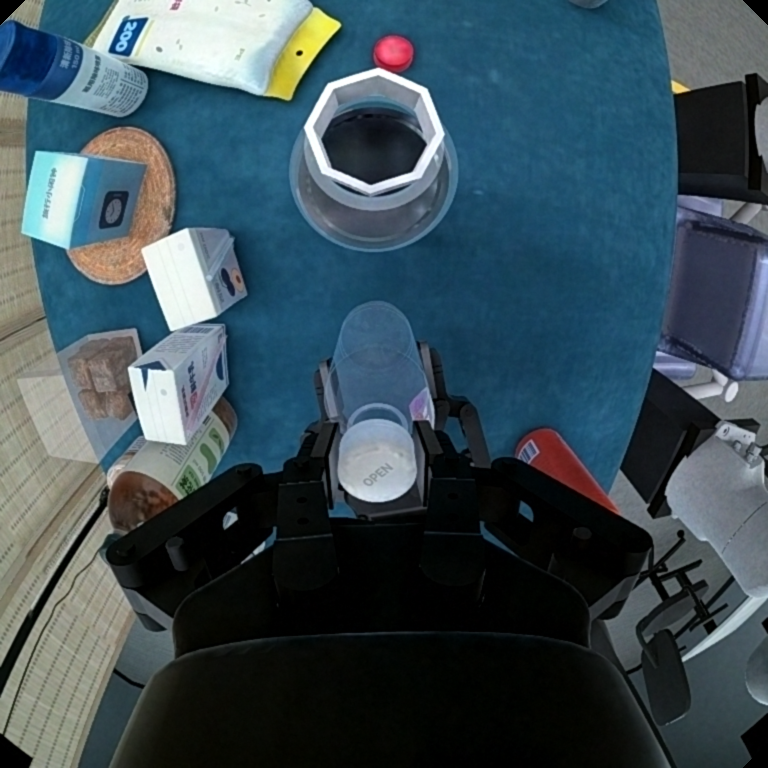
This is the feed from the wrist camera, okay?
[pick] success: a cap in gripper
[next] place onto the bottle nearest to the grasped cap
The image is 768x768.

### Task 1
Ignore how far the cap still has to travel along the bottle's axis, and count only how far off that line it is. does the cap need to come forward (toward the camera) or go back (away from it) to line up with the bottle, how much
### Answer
back, 2 mm

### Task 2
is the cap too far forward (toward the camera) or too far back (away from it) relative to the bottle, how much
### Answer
too far forward, 2 mm
